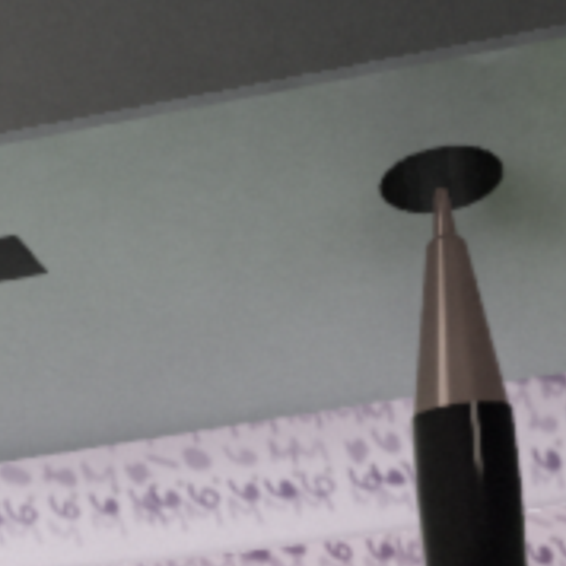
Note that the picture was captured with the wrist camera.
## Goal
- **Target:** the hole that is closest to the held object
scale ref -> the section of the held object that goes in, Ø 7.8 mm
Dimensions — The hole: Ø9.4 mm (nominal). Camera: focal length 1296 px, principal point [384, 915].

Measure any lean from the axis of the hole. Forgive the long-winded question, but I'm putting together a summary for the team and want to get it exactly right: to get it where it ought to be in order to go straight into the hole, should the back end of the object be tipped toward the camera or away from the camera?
Toward
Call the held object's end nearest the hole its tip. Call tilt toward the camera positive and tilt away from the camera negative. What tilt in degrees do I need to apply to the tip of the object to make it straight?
-8°
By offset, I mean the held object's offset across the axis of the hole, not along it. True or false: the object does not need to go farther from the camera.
False
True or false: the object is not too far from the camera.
True
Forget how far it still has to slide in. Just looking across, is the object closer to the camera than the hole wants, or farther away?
closer
